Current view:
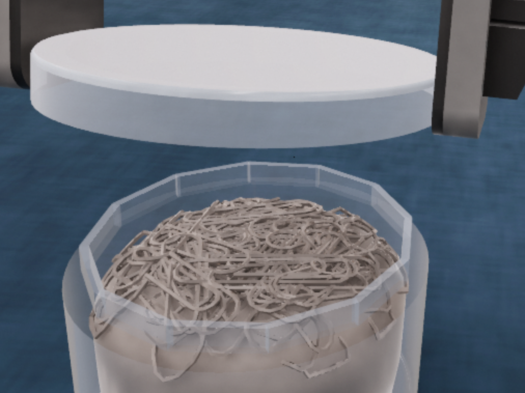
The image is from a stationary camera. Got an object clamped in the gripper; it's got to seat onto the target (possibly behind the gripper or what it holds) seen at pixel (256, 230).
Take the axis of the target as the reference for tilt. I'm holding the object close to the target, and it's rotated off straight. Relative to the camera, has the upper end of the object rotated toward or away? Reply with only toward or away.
away
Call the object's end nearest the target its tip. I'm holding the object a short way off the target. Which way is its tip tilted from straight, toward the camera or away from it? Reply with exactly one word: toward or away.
toward
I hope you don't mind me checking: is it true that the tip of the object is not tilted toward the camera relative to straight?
No
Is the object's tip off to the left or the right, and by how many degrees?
The left, 3°
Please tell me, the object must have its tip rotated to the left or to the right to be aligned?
To the right.
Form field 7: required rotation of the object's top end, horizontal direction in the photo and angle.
Left, 3°
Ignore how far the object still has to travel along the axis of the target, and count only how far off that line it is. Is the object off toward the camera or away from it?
toward
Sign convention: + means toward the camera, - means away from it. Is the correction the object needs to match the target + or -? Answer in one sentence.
The correction is -.
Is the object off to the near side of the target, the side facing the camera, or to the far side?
near
